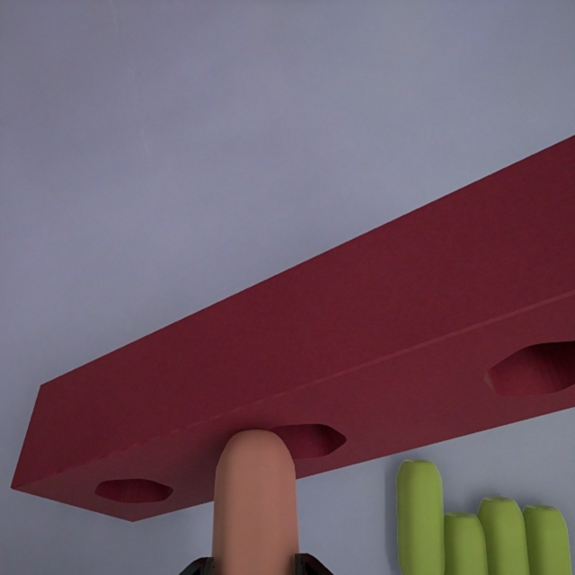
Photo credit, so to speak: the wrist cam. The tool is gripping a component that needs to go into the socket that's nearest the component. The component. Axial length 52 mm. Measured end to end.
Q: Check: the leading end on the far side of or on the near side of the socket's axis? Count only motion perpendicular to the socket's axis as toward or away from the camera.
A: Near side
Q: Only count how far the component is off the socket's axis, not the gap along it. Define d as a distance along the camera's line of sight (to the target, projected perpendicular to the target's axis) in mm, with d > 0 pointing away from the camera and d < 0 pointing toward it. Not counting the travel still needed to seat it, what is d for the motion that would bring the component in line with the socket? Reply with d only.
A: 6.5
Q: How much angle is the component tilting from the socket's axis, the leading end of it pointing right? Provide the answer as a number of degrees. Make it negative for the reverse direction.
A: 0
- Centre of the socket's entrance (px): (299, 442)
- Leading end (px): (255, 439)
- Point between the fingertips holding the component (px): (255, 563)
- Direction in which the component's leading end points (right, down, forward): [-0.04, -0.76, 0.64]
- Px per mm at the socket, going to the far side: 1.4
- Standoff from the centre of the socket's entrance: 1.2 mm
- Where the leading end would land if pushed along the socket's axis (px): (255, 434)
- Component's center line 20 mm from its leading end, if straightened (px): (254, 516)
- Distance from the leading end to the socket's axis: 13.9 mm
